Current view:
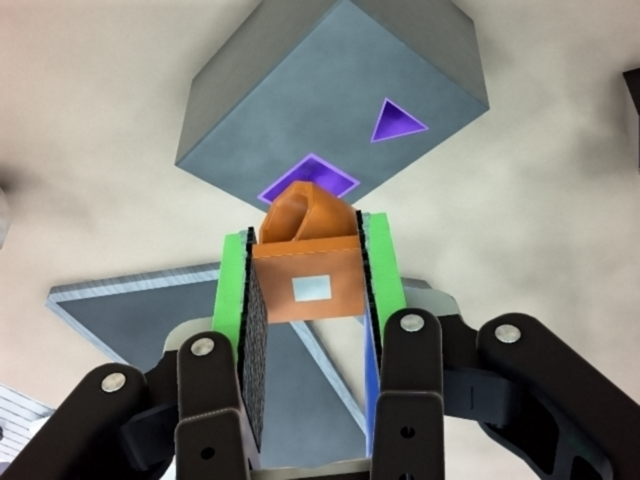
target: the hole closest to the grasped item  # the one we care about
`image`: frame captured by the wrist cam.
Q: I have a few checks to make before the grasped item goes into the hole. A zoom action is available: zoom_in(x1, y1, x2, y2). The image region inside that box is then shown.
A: zoom_in(160, 40, 490, 370)
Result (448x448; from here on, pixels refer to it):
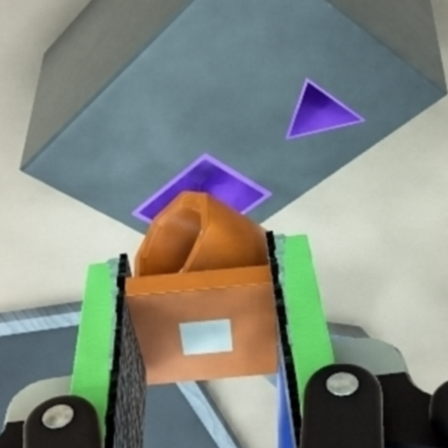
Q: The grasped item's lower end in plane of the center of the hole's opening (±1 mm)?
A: no
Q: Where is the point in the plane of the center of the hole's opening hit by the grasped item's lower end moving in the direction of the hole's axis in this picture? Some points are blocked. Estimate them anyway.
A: (201, 179)
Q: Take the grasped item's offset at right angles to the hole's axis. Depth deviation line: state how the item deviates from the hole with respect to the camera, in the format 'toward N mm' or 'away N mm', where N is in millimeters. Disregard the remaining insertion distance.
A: toward 8.7 mm
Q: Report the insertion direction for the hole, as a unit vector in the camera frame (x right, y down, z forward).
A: [0.02, -0.81, 0.59]
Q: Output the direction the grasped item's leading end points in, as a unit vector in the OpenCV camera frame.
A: [-0.06, -0.72, 0.69]
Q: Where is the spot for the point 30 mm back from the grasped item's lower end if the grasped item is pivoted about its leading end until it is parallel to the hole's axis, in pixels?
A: (193, 336)
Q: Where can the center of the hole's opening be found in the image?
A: (200, 203)
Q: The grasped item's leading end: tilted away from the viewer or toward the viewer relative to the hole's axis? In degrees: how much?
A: away, 8.2 degrees
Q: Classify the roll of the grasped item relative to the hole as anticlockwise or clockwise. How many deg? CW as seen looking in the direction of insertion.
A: clockwise, 0.8 degrees
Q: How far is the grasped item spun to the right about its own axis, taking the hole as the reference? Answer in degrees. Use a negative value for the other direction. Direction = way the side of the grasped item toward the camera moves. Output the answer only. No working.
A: 0.8
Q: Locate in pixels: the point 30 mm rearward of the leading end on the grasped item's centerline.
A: (205, 324)
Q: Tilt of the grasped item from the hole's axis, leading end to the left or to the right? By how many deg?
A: left, 4.3 degrees
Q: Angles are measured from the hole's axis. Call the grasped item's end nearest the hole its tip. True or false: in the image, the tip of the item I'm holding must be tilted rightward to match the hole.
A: True
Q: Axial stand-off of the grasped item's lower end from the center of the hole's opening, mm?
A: 12.9 mm
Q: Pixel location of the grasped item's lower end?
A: (199, 222)
